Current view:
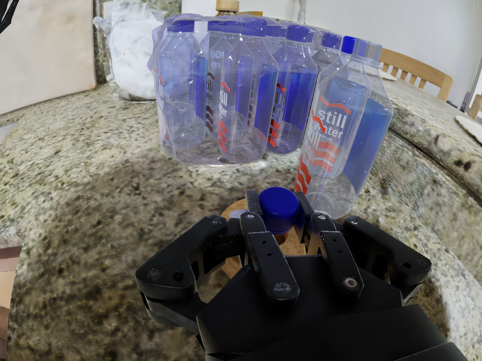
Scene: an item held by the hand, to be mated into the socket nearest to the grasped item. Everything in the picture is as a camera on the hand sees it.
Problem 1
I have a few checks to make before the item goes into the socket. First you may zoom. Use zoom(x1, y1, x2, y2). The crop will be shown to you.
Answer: zoom(210, 190, 320, 300)
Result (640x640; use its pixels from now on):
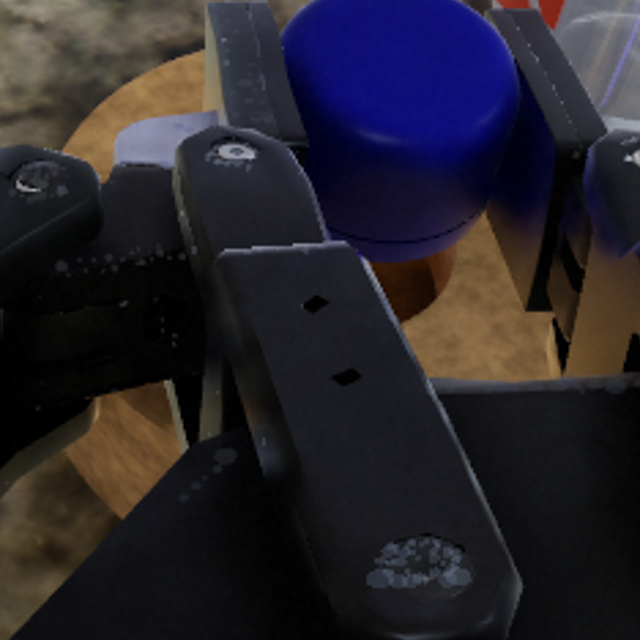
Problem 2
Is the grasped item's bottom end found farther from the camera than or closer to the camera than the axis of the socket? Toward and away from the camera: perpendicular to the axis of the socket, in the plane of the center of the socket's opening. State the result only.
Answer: Closer
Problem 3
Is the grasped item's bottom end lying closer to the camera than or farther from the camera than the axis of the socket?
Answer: Closer
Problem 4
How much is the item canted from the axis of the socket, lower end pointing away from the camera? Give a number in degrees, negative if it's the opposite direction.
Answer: 3
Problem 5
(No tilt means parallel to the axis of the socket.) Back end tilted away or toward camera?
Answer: toward
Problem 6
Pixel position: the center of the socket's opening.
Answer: (334, 231)
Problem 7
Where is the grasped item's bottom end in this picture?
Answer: (374, 169)
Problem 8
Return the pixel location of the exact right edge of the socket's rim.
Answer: (454, 263)
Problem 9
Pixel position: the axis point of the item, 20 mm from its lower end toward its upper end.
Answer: (402, 56)
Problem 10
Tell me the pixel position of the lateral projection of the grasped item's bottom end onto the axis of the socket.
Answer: (358, 139)
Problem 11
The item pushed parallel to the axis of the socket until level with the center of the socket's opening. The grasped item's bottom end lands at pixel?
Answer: (348, 260)
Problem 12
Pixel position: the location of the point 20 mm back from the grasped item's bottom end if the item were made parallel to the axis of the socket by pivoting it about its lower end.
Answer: (407, 51)
